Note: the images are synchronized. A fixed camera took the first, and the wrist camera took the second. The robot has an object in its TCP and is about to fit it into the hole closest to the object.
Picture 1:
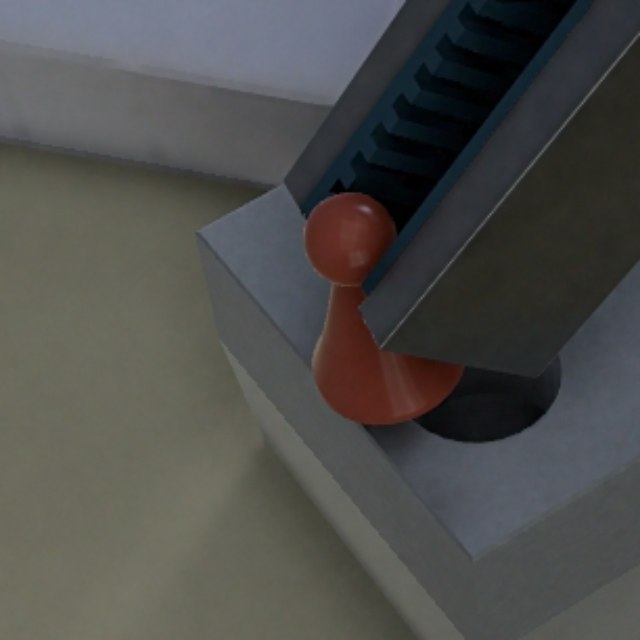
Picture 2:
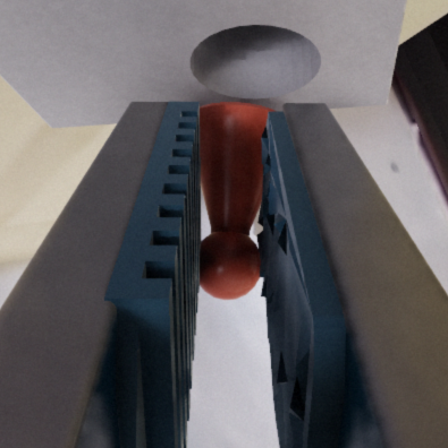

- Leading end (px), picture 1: (391, 367)
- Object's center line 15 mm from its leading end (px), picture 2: (231, 218)
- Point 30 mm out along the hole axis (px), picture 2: (258, 276)

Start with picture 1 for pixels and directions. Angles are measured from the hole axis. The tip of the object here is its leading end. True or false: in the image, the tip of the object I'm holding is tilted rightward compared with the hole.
True
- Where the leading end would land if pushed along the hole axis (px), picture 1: (395, 391)
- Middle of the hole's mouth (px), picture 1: (478, 374)

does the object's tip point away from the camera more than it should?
no

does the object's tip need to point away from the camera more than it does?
yes
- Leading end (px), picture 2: (238, 123)
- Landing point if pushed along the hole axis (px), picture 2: (238, 98)
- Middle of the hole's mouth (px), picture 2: (255, 65)

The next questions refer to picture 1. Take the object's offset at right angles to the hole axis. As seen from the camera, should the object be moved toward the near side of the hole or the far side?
far

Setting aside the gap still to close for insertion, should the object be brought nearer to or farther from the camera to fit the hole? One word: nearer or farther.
farther
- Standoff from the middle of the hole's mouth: 4.5 mm

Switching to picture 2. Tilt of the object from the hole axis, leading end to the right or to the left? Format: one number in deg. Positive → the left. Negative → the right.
-4

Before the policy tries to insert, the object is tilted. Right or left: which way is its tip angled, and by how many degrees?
Right, 4 degrees

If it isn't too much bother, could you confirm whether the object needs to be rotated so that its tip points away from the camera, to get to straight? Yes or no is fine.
Yes

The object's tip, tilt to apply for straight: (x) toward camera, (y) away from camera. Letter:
y
